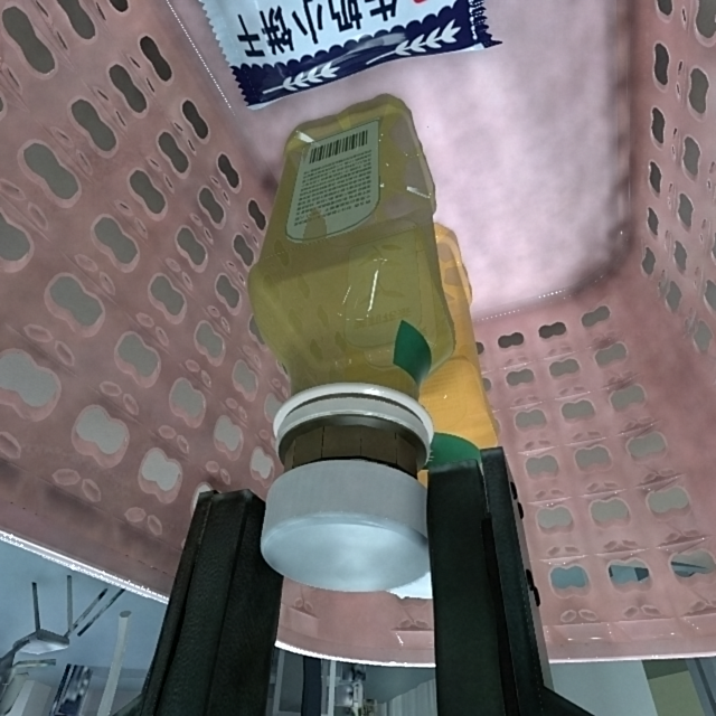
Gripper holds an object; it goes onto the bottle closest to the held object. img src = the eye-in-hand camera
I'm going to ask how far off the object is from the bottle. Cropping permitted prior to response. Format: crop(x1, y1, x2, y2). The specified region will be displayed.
crop(250, 370, 530, 650)
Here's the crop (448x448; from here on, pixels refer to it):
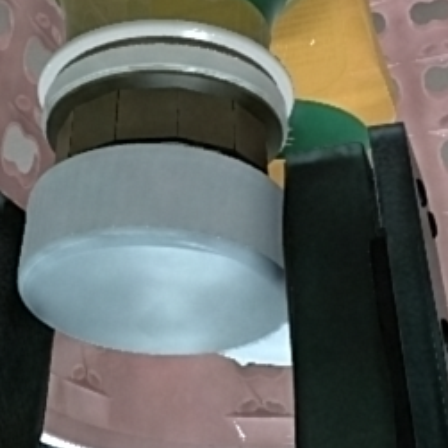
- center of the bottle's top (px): (162, 191)
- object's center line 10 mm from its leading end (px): (157, 284)
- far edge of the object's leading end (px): (159, 275)
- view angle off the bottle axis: 65 deg
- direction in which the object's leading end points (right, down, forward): [0.05, -0.70, 0.71]
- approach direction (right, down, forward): [0.03, -0.76, 0.65]
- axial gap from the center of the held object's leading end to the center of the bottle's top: 4.9 mm
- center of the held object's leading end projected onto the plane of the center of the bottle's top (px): (162, 186)
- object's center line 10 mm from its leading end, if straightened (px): (159, 287)
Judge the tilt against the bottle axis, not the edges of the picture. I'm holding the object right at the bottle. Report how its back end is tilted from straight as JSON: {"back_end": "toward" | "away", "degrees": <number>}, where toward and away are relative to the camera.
{"back_end": "toward", "degrees": 5}
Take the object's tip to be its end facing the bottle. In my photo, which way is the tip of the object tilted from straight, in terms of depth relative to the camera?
Away from the camera
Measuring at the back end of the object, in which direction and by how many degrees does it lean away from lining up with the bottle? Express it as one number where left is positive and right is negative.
+2°
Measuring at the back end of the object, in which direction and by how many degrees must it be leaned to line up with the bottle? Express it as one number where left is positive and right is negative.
-2°
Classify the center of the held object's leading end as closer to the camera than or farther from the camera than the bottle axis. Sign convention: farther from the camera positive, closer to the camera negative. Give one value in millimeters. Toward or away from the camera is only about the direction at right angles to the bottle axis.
-1.7
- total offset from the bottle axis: 1.7 mm
